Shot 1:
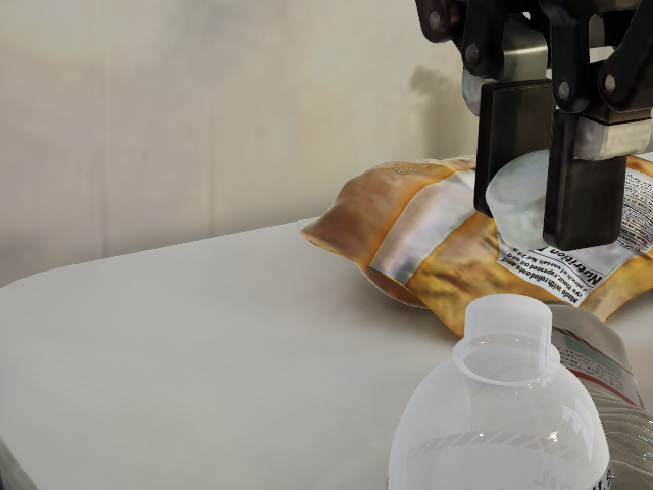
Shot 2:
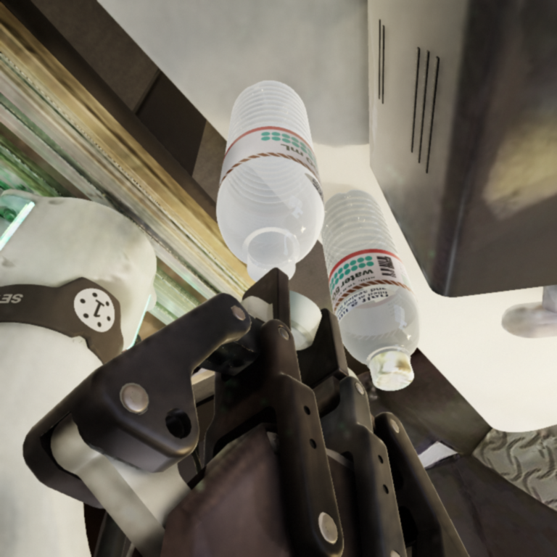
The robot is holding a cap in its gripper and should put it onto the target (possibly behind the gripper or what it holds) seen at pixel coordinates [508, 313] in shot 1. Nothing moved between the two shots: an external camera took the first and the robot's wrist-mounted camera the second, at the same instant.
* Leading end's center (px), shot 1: [548, 218]
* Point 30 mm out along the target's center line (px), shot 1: [515, 216]
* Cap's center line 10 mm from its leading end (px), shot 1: [535, 189]
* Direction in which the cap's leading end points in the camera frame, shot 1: [0.38, 0.77, 0.51]
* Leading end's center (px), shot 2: [291, 307]
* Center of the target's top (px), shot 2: [271, 268]
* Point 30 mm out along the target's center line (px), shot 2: [271, 314]
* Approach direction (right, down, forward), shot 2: [-0.02, -0.68, 0.73]
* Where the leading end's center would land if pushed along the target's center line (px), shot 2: [289, 263]
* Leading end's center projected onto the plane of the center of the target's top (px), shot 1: [541, 312]
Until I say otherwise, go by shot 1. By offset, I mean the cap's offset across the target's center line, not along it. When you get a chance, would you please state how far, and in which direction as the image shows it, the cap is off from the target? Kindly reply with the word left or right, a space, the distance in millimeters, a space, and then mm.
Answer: right 9.0 mm
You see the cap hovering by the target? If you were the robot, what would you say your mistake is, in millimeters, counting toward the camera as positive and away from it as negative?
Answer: -1.9 mm
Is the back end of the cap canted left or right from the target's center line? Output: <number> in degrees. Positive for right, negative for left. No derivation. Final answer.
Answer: -23
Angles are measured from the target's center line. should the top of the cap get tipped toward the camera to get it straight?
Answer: no
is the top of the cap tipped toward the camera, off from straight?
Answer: yes
